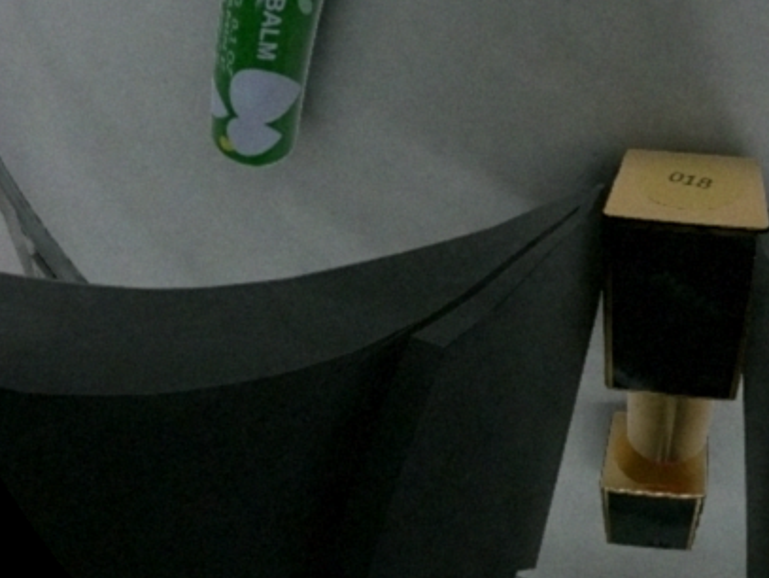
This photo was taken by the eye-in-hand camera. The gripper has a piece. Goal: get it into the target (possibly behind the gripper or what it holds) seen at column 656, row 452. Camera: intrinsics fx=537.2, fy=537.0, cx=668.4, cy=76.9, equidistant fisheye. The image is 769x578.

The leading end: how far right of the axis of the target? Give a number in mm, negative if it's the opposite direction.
1.9
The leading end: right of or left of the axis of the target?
Right
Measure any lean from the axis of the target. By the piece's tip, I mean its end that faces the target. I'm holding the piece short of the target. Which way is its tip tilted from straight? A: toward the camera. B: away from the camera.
A
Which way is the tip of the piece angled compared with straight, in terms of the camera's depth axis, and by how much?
Toward the camera, 2°
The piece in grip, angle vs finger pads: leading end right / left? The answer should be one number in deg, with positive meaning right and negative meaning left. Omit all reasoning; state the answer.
0
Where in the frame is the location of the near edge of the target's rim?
(653, 486)
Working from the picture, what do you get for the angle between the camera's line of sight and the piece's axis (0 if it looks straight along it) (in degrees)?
34°
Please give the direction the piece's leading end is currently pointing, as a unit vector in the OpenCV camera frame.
[-0.06, 0.96, 0.28]
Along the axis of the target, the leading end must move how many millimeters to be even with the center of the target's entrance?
4.5 mm
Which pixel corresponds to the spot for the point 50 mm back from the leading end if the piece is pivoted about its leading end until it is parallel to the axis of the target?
(680, 283)
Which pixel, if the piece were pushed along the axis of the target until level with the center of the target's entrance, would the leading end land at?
(665, 454)
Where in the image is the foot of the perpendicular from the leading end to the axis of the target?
(657, 442)
